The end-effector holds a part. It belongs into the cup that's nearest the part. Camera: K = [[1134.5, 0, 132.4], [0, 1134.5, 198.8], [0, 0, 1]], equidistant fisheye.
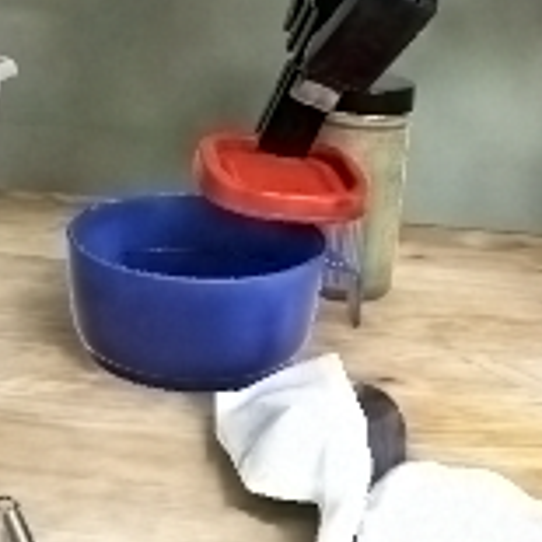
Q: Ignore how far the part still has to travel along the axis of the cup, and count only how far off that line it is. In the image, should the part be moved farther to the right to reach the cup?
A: No

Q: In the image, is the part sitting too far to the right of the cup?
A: Yes

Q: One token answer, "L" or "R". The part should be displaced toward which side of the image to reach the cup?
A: L

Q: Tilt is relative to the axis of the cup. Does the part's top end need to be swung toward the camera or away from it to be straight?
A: The top end needs to be swung away from the camera.

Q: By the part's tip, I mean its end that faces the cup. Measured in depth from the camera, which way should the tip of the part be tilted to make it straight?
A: Toward the camera

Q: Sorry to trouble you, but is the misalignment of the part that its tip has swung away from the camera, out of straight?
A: Yes

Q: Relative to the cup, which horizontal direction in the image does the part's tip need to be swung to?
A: Right
